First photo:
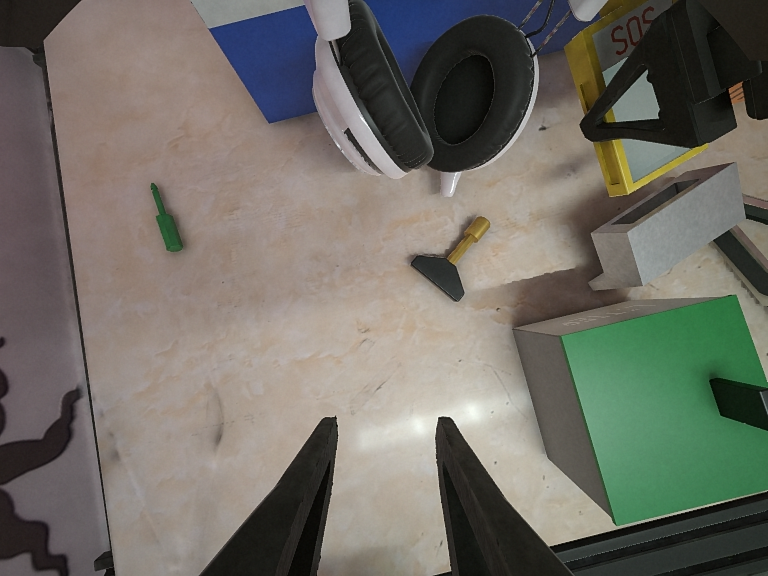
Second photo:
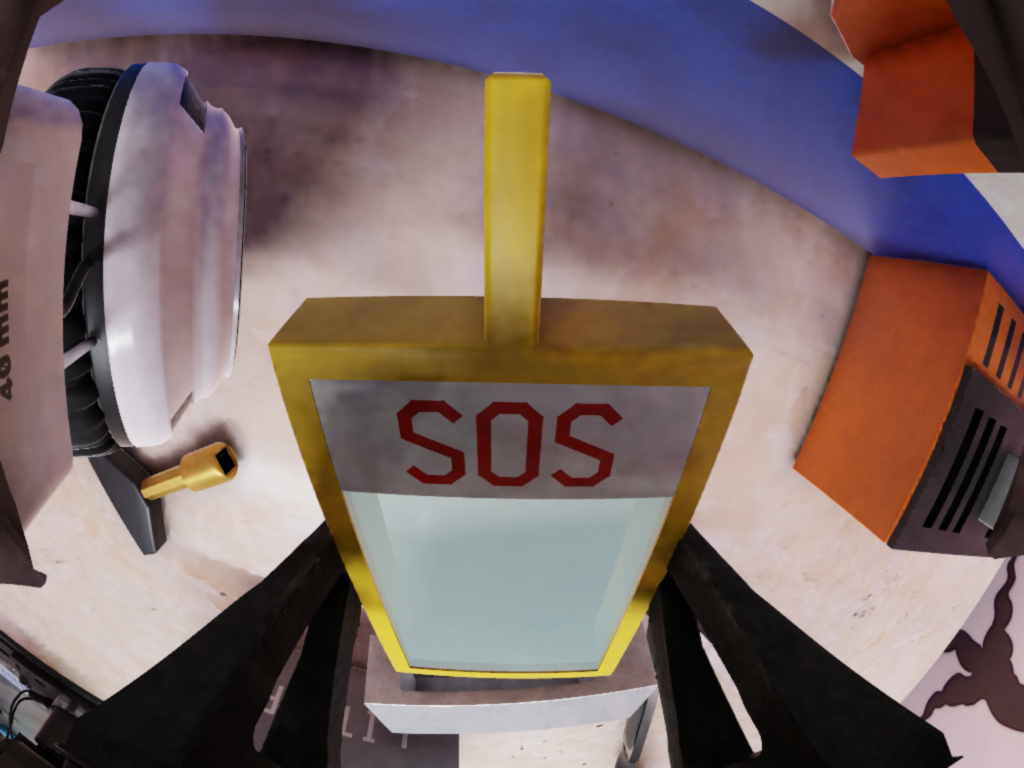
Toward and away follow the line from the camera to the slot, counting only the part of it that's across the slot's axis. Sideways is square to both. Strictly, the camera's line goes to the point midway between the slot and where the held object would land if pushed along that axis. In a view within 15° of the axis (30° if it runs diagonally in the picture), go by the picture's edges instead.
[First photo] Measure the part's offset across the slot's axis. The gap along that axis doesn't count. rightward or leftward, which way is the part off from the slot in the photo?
rightward
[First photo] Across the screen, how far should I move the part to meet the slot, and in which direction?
5 mm to the left
